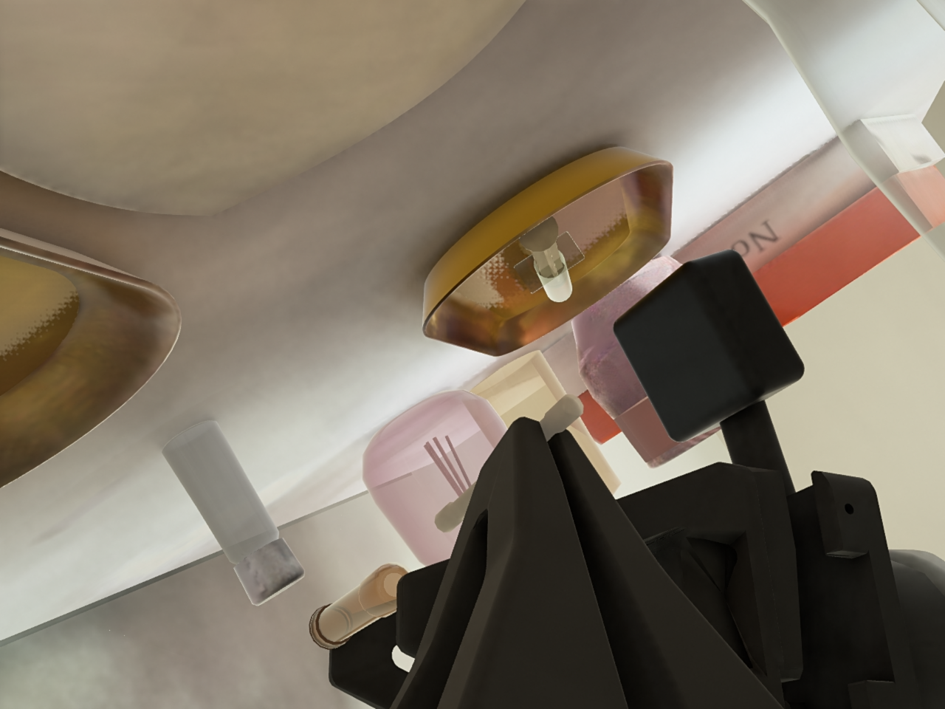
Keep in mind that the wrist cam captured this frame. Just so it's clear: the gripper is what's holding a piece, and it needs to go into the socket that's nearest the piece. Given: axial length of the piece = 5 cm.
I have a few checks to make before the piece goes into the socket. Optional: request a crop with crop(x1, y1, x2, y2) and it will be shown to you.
crop(340, 470, 480, 610)
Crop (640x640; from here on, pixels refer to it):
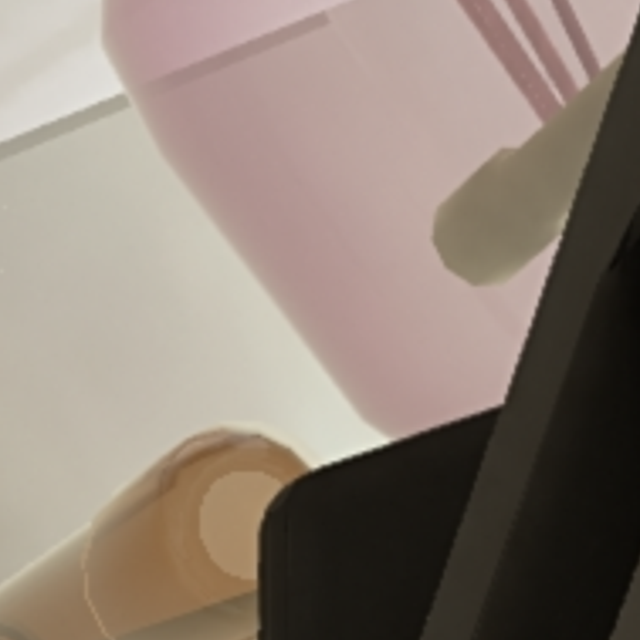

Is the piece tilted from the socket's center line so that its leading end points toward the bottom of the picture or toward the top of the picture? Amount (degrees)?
0°

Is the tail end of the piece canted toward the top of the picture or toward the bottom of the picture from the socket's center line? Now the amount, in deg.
0°

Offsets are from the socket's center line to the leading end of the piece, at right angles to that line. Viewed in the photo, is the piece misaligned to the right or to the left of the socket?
Right

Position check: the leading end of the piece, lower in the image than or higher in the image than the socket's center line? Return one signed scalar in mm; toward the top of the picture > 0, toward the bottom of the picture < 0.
4.9

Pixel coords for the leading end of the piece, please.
(478, 238)

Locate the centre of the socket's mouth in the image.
(249, 525)

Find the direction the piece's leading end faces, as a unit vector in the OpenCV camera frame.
[-0.38, 0.46, 0.80]

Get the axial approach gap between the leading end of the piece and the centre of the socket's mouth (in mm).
24.6

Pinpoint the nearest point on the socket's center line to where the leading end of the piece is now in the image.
(449, 354)

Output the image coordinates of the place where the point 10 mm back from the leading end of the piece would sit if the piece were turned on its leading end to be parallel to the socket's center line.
(573, 153)

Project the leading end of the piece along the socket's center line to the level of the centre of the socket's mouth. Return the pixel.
(278, 418)
